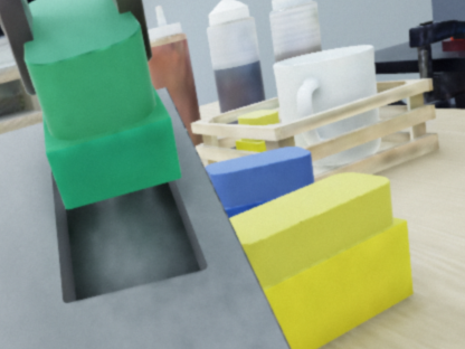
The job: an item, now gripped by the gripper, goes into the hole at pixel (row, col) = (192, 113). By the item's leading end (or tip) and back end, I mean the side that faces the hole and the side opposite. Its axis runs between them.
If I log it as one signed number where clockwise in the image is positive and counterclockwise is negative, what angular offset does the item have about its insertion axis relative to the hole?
-2°
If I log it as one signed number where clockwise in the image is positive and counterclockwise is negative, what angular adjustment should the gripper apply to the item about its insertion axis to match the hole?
2°
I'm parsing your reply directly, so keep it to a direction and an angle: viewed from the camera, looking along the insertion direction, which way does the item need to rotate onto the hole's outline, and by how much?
clockwise 2°
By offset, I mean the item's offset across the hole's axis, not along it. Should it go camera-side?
Yes.
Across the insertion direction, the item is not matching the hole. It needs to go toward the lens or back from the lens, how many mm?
Toward the lens, 19.9 mm.
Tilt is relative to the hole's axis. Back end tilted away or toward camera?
away
